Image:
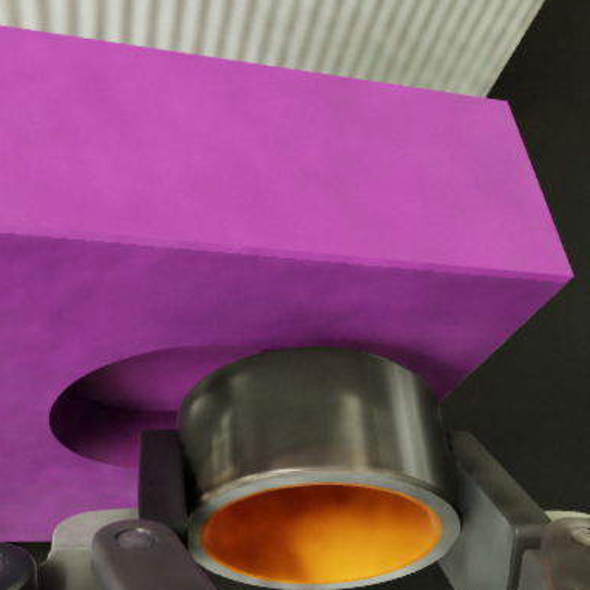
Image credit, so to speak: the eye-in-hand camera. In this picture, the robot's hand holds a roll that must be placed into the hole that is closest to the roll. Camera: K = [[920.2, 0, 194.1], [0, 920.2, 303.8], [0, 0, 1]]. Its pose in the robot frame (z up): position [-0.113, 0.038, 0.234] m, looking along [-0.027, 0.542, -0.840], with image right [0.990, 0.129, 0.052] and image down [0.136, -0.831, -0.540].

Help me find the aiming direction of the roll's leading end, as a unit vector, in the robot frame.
[-0.11, 0.99, -0.10]
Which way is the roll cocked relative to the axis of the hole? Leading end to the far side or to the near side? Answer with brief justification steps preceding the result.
If it were straight, the roll would be seen about 66° from end-on
It's seen about 59° from end-on
Its rear end leans 66 - 59 = 7° to the near side, so its leading end points to the far side
So: far side
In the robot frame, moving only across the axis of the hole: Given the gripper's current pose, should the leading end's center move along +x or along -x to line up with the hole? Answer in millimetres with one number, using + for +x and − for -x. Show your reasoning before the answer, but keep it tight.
Move right ≈ -20.5 mm, along [0.96, 0.22, 0.16]
Move to the far side ≈ 1.2 mm, along [0.16, 0.04, -0.99]
x: -20.5 × 0.96 + 1.2 × 0.16 = -19.5 mm
So: -19.5
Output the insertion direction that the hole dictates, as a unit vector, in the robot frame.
[-0.22, 0.97, 0.00]
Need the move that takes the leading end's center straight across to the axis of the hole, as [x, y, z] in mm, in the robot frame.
[-19.6, -4.5, -4.5]
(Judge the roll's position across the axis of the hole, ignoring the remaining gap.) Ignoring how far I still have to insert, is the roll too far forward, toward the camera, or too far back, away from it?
It's too far forward.
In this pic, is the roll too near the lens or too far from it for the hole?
Too near
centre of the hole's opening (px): [192, 415]
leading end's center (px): [306, 419]
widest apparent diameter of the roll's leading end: 261 px
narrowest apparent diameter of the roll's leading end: 135 px
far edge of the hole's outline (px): [206, 468]
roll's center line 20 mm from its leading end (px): [313, 522]
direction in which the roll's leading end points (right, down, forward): [0.01, -0.78, 0.62]
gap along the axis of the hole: 4.4 mm
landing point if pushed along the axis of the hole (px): [302, 397]
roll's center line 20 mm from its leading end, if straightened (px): [325, 526]
